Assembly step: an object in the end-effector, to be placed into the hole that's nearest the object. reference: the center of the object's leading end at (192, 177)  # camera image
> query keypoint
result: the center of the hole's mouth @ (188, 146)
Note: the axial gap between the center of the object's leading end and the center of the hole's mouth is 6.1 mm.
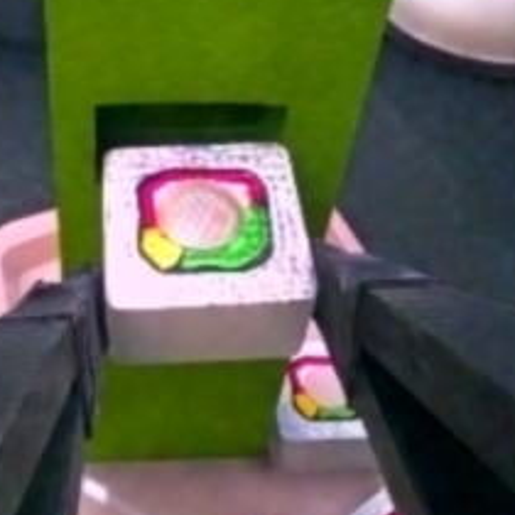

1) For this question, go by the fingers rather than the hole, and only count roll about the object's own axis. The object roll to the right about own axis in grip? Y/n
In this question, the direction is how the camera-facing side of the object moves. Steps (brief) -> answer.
Across its leading end, its midline runs from (107, 180) to (277, 173)
Square in the fingers, that would run from (107, 182) to (278, 171)
So it's rolled about 2° to the right
Final answer: yes

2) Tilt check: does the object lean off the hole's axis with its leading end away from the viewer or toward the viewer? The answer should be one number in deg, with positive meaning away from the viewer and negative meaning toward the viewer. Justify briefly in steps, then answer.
If it were straight, the object would be seen about 45° from end-on
It's seen about 49° from end-on
Its tail end leans 49 - 45 = 4° away from the viewer, so its leading end points toward the viewer
Final answer: -4

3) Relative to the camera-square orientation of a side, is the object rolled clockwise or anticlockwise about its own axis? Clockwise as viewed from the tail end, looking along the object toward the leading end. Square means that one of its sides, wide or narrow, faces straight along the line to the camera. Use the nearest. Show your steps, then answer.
Across its leading end, its midline runs from (107, 180) to (277, 173)
Square to the camera, that would run from (108, 186) to (278, 167)
So it's rolled about 7° clockwise
Final answer: clockwise

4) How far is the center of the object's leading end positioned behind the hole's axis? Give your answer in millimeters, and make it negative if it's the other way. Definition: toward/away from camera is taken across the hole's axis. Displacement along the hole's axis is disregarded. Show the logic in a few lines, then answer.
Leading end at (192, 177), hole at (188, 146)
Gap along the axis ≈ 6.1 mm
Pushed straight in, it lands at (190, 157)
Its miss has a component of 11.2 px away from the viewer
Scale that way ≈ 3.42 px/mm
Offset = 11.2 / 3.42 = 3.3 mm
Final answer: 3.3

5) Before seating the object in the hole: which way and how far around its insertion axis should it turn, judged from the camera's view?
clockwise 2°
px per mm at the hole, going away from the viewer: 3.5
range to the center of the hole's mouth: 16.9 cm
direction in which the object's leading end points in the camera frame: [-0.06, -0.74, 0.67]
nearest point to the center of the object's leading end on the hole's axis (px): (190, 166)
